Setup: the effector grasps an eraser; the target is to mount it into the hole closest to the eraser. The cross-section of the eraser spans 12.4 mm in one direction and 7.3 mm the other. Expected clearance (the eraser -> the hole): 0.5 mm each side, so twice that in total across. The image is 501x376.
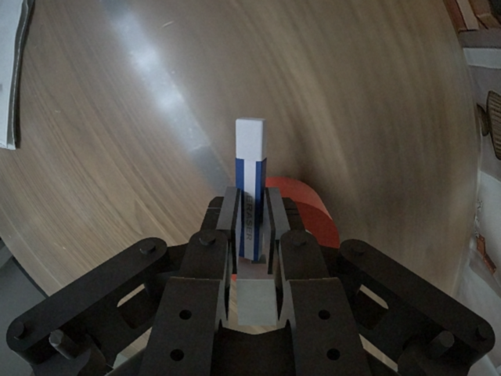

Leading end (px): (249, 255)
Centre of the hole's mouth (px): (262, 258)
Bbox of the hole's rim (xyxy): [250, 254, 274, 263]
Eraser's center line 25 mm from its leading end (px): (250, 219)
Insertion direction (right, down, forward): [-0.01, 0.91, 0.42]
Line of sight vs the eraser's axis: 46.0°
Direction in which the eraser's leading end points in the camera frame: [-0.01, 0.89, 0.45]
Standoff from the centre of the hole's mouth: 2.6 mm
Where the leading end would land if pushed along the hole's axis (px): (249, 258)
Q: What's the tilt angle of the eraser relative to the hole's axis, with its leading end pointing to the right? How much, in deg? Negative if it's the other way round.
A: -0.3
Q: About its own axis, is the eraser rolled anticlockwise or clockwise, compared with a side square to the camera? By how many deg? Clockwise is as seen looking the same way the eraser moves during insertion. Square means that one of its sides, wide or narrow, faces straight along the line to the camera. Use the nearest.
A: 21.6° clockwise
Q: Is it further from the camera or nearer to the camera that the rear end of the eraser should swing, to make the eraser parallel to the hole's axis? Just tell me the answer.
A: Further
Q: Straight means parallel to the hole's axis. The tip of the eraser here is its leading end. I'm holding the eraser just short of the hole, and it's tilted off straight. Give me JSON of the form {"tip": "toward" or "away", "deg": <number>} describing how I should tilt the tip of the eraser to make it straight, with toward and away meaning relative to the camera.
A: {"tip": "toward", "deg": 2.1}
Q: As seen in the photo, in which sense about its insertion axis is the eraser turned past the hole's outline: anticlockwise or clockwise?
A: clockwise
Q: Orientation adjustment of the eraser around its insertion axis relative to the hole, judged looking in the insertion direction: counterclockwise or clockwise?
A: counterclockwise
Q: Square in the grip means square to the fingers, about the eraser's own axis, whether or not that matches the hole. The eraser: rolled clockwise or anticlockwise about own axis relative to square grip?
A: Clockwise
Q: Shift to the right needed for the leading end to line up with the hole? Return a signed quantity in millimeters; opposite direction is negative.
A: 7.2
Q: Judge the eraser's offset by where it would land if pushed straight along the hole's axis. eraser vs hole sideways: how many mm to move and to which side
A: 7.2 mm, right
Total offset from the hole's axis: 7.2 mm
